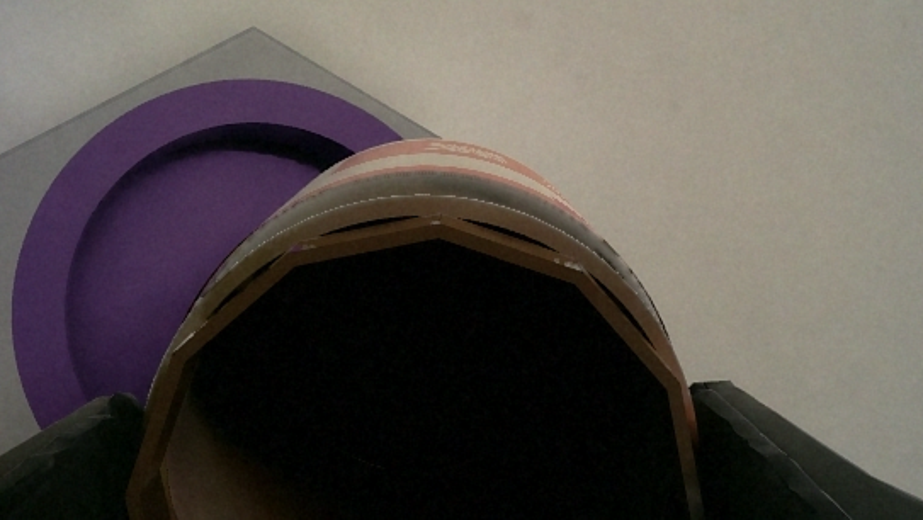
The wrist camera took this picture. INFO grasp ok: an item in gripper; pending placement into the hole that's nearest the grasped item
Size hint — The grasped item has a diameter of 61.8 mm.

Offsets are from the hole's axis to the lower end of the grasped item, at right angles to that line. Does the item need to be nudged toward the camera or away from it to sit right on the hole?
Toward it
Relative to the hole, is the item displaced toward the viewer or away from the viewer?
Away from the viewer
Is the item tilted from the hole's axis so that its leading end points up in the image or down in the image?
up
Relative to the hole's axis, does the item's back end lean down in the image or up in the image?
down
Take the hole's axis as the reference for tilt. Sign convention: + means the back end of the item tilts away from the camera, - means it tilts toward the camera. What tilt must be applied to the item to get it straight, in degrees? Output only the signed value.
+24.8
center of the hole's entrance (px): (264,304)
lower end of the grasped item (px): (430,315)
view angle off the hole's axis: 13.8°
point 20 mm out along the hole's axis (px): (291,291)
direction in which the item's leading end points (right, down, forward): [-0.06, -0.07, 1.00]
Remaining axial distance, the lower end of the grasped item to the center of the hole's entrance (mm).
Unclear from nearly end-on: about 11 to 35 mm. A side view would settle it.
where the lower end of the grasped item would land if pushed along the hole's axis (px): (403,323)
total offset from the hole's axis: 25.9 mm
